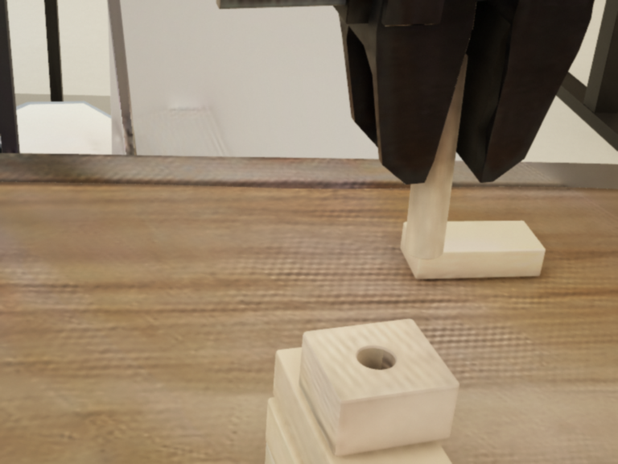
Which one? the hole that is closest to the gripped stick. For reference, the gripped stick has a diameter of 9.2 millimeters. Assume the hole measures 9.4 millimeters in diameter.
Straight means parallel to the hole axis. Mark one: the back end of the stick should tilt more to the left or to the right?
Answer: right
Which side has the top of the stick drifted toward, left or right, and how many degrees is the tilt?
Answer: Left, 2°
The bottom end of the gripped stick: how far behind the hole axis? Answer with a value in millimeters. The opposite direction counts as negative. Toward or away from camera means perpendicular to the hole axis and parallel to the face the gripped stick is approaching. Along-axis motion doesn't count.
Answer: 8
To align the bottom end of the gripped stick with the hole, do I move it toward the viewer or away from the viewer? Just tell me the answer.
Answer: Toward
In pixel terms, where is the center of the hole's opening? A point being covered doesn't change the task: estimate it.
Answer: (376, 356)
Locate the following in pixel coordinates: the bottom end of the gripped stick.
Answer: (423, 250)
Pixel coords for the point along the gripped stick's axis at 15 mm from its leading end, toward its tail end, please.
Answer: (430, 193)
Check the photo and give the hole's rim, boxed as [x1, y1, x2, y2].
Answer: [356, 345, 396, 368]
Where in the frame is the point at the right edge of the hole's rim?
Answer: (396, 359)
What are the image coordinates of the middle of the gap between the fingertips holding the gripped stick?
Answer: (432, 153)
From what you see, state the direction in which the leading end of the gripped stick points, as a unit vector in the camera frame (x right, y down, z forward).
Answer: [-0.04, 0.89, 0.46]
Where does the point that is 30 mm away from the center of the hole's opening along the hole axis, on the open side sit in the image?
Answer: (390, 248)
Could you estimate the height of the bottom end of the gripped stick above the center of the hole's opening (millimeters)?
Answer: 26
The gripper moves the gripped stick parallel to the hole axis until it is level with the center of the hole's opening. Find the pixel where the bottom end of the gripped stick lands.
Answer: (410, 342)
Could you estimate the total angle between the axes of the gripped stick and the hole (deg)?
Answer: 2
